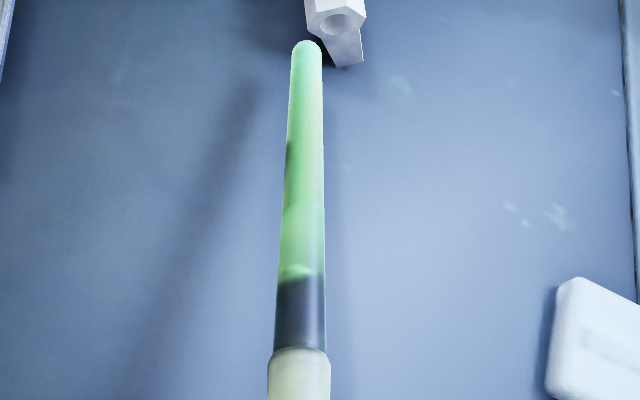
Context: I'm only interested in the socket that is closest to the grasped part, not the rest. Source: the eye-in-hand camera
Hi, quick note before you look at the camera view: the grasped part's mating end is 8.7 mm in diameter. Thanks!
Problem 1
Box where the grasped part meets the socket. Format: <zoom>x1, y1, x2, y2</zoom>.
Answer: <zoom>220, 0, 380, 160</zoom>
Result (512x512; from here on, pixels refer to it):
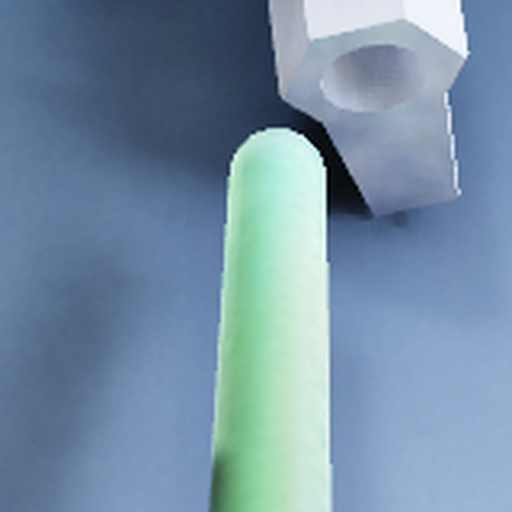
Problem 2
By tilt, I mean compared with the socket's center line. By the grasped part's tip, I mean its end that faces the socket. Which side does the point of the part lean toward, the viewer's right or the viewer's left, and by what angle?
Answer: The viewer's right, 4.8°
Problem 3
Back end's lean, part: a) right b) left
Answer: b
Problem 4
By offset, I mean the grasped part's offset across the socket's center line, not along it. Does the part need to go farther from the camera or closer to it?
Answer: Farther from the camera, by 1.4 mm.
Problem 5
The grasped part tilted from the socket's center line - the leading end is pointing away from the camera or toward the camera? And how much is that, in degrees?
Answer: away, 17.4°
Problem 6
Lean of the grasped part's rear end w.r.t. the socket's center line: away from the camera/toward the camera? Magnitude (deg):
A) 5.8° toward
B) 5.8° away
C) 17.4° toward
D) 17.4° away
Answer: C
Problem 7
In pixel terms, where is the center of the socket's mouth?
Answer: (374, 78)
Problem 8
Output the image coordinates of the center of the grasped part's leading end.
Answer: (278, 156)
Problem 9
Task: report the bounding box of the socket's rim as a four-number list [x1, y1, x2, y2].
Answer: [320, 44, 427, 111]
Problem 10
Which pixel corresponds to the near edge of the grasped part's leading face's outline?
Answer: (273, 120)
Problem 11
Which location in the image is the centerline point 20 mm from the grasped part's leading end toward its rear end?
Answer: (274, 317)
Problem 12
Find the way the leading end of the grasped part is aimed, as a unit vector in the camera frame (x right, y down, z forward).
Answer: [0.00, -0.77, 0.64]
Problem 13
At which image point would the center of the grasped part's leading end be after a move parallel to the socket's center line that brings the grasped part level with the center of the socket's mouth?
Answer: (269, 83)
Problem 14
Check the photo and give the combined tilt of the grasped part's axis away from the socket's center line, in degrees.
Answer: 18.1°
